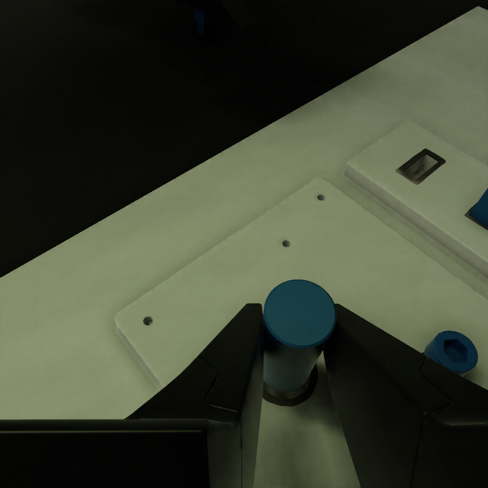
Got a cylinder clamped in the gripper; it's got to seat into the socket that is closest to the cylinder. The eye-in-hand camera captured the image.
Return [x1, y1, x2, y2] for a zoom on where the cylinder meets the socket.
[170, 260, 380, 470]
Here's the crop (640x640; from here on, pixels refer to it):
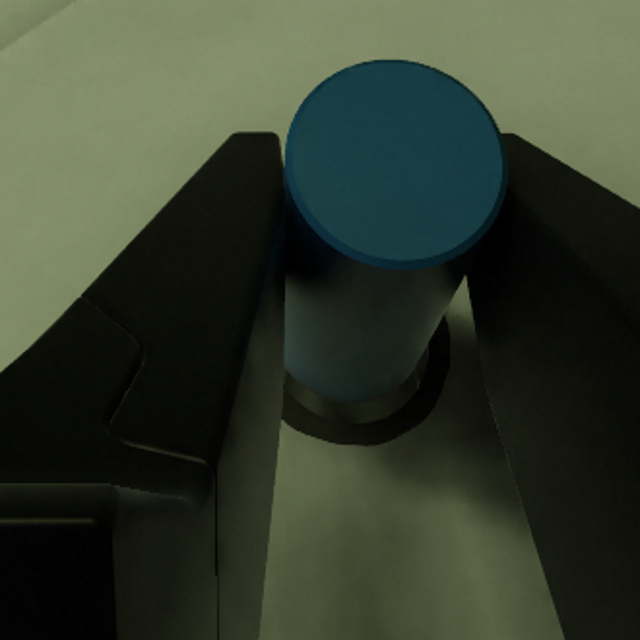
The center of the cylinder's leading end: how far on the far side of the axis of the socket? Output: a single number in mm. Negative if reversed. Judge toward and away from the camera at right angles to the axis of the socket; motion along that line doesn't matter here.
+0.1
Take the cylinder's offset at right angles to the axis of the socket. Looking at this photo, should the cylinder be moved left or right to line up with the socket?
It should be moved right.
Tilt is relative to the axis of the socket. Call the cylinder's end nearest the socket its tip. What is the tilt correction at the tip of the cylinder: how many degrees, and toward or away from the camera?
6° toward the camera
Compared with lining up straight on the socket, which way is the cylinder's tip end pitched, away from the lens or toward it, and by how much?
Away from the lens, 6°
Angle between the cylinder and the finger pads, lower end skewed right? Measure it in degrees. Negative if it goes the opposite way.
0
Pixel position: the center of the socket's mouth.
(349, 342)
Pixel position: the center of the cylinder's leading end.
(347, 325)
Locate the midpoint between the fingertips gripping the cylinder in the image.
(350, 190)
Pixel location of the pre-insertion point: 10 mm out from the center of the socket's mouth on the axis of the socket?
(358, 310)
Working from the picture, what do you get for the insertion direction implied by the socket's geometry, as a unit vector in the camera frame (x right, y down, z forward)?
[-0.02, 0.58, 0.81]
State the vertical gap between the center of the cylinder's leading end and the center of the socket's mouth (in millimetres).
4.6 mm
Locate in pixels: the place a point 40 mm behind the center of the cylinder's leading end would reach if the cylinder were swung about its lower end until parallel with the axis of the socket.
(395, 155)
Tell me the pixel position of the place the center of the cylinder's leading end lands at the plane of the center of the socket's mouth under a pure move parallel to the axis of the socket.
(343, 339)
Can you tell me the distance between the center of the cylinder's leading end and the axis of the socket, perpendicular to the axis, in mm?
0.7 mm
